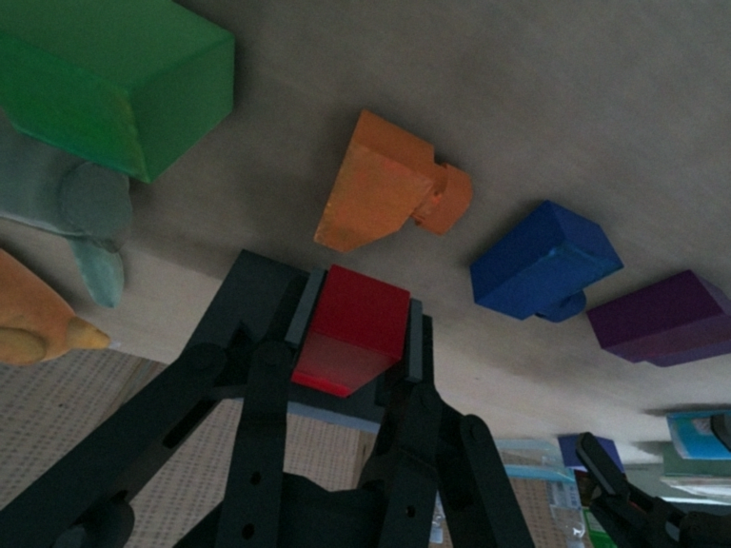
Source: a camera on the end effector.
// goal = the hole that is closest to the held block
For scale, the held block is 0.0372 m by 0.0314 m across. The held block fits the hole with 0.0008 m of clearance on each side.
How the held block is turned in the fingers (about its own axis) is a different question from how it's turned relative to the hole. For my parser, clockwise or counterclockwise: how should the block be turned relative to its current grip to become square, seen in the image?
counterclockwise

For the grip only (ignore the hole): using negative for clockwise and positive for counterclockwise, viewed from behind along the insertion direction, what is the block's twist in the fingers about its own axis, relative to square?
-2°

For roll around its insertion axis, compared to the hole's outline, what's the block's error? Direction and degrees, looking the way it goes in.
Clockwise 3°

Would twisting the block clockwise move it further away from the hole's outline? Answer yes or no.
Yes

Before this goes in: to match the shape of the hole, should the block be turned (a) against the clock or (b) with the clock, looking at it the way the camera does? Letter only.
a

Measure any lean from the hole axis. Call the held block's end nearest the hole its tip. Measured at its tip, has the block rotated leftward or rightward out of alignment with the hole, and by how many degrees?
Rightward, 6°

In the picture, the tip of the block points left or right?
right

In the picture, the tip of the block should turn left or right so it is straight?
left

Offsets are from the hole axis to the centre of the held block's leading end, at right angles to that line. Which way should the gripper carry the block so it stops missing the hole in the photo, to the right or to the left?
It should carry it to the right.

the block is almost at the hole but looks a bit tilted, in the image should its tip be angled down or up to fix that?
its tip should be angled down.

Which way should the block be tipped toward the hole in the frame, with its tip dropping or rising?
dropping
